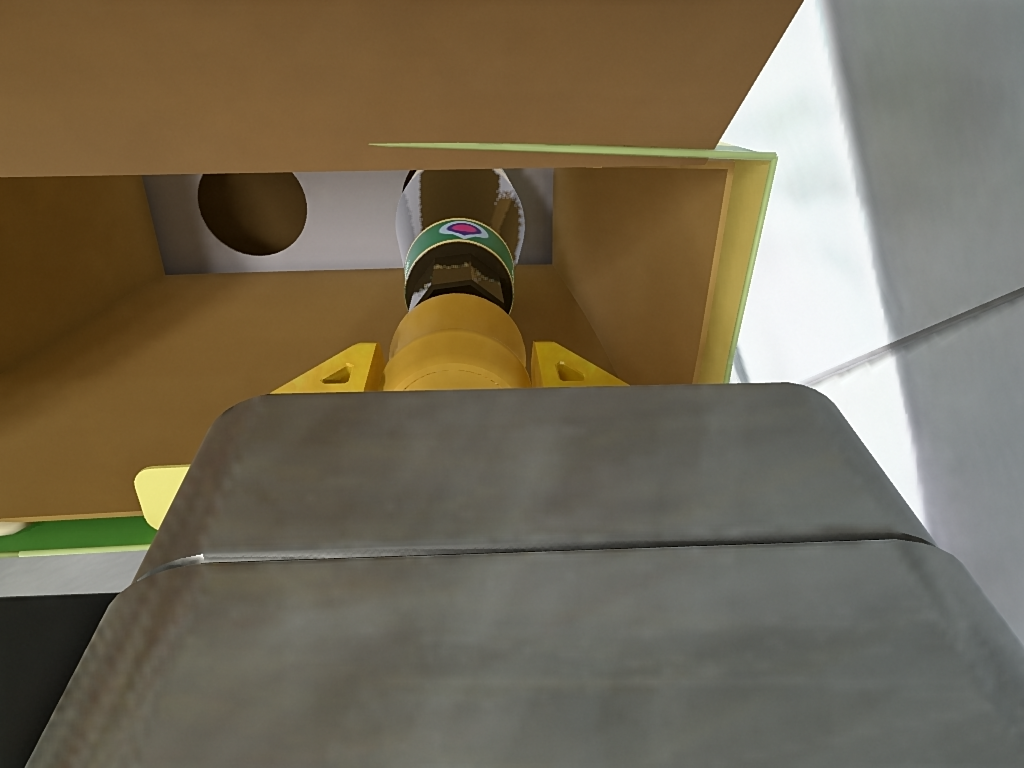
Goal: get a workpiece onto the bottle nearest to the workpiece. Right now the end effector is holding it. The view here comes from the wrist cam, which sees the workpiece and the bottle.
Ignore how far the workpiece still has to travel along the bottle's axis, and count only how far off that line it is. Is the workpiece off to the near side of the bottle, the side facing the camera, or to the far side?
far

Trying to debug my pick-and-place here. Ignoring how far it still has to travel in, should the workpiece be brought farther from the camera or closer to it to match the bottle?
Closer

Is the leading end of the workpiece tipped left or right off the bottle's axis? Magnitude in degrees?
right, 1 deg

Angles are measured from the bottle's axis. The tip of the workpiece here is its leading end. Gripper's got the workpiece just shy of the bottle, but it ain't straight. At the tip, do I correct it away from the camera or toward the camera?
Away

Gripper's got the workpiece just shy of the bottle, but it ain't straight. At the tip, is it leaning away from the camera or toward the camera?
Toward
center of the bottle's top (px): [458, 328]
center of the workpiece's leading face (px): [458, 356]
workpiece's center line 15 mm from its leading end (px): [456, 384]
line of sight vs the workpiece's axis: 26 deg
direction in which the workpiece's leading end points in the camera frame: [-0.05, -0.47, 0.88]
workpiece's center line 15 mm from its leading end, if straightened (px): [457, 380]
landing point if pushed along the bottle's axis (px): [458, 335]
